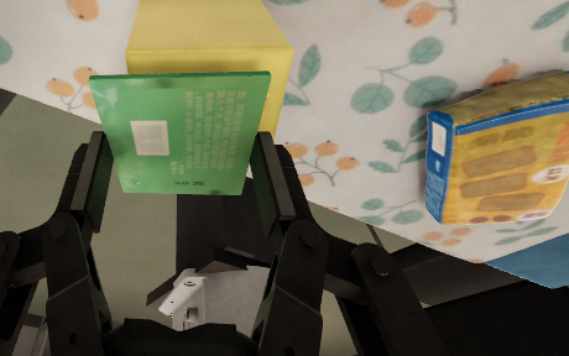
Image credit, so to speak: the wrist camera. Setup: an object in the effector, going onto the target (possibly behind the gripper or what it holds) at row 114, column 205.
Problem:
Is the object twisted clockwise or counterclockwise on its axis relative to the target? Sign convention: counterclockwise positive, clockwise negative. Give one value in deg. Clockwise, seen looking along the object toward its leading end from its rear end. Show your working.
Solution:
Across its leading end, its midline runs from x=110, y=142 to x=251, y=143
Matched to the target, that would run from x=109, y=142 to x=251, y=144
So it's rolled about 0°
=> 0
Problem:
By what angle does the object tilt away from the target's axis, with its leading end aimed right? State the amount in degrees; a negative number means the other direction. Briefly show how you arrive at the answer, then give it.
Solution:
Leading end at x=179, y=143
10 mm back along its center line: x=179, y=162
If it were straight, that would be at x=179, y=160
The difference has a component of 0.2 px left
At about 2.19 px/mm, that's 0.2 / 2.19 = 0.1 mm
Its rear end leans asin(0.1 / 10) = 1° that way, so its leading end points right
=> +1
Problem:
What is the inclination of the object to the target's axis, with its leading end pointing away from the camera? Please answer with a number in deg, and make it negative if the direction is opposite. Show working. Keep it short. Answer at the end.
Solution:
Leading end at x=179, y=143
10 mm back along its center line: x=179, y=162
If it were straight, that would be at x=179, y=160
The difference has a component of 1.7 px farther from the camera
At about 1.4 px/mm, that's 1.7 / 1.4 = 1.2 mm
Its rear end leans asin(1.2 / 10) = 7° that way, so its leading end points closer to the camera
=> -7
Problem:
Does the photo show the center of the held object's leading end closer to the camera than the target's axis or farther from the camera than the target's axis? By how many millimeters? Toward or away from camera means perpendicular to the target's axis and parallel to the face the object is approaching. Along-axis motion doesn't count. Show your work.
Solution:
Leading end at x=179, y=143, target at x=205, y=114
Gap along the axis ≈ 8.0 mm
Pushed straight on, it lands at x=179, y=130
Its miss has a component of 16.1 px farther from the camera
Scale that way ≈ 1.44 px/mm
Offset = 16.1 / 1.44 = 11.2 mm
=> farther, 11.2 mm
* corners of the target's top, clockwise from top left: x=123, y=53, x=296, y=50, x=269, y=161, x=139, y=160
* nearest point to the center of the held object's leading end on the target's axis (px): x=206, y=126
